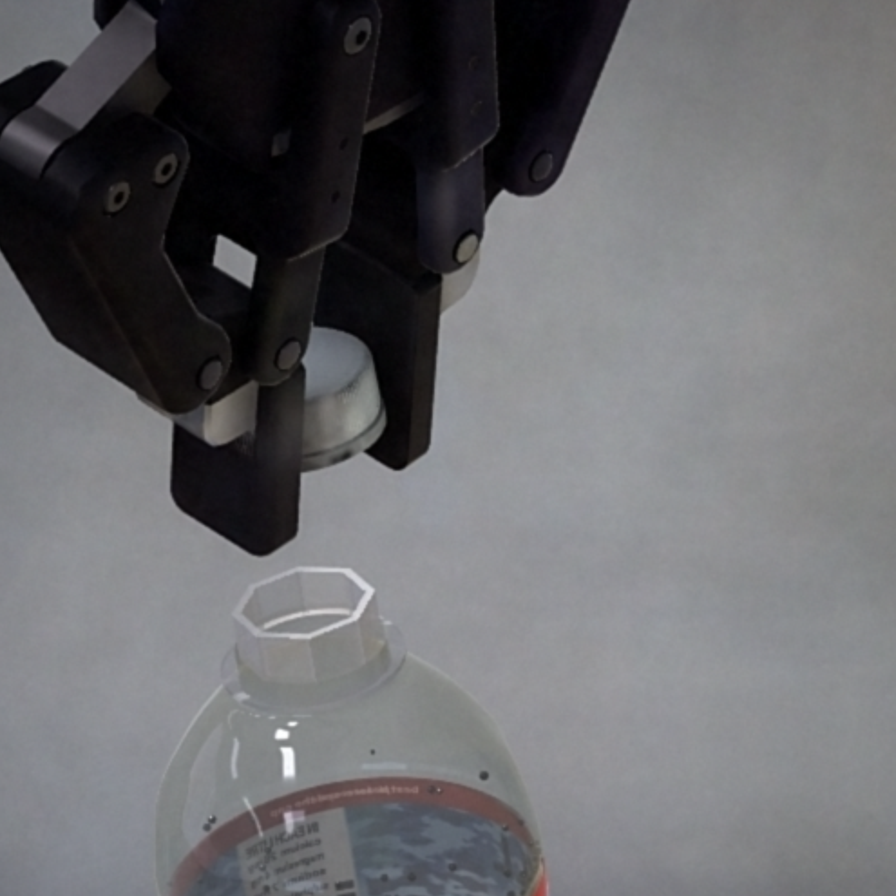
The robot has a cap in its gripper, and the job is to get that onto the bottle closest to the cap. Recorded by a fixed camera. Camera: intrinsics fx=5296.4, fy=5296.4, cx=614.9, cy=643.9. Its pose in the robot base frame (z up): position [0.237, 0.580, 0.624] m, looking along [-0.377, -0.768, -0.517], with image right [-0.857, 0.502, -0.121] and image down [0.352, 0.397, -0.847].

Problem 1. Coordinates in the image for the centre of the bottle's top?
(303, 602)
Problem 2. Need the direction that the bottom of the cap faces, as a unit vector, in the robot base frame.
[0.01, 0.01, -1.00]
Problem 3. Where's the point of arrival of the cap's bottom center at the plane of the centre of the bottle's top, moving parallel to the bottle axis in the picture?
(324, 581)
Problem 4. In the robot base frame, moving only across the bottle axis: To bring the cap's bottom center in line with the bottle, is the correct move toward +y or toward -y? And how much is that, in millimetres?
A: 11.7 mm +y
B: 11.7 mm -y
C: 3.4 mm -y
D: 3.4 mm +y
D
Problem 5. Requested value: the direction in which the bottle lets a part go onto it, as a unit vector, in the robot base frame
[0.00, 0.00, -1.00]
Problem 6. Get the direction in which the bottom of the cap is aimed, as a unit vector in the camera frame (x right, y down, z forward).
[0.12, 0.85, 0.51]
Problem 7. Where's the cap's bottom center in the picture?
(297, 431)
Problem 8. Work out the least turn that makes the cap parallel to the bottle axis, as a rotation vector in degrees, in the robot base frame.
[0, 0, 0]
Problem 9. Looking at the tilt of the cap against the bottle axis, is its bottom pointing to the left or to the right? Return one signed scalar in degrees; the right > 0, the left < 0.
0
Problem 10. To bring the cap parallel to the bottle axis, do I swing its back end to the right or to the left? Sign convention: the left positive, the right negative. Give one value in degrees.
0
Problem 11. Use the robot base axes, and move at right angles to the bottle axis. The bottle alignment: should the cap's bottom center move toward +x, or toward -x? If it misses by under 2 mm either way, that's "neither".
+x
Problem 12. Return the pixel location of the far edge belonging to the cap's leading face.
(290, 391)
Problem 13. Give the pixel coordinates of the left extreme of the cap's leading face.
(209, 446)
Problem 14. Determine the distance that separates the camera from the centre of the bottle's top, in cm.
86.1 cm
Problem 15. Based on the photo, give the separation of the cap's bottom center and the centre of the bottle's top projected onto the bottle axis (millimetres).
28.2 mm
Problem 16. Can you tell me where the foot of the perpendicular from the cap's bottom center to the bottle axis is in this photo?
(276, 451)
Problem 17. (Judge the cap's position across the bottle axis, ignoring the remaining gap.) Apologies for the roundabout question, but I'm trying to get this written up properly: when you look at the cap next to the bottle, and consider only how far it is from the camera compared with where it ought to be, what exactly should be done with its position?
Move it closer to the camera
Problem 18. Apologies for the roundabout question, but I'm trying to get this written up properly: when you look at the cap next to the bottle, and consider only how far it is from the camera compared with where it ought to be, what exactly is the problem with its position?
It's too far from the camera
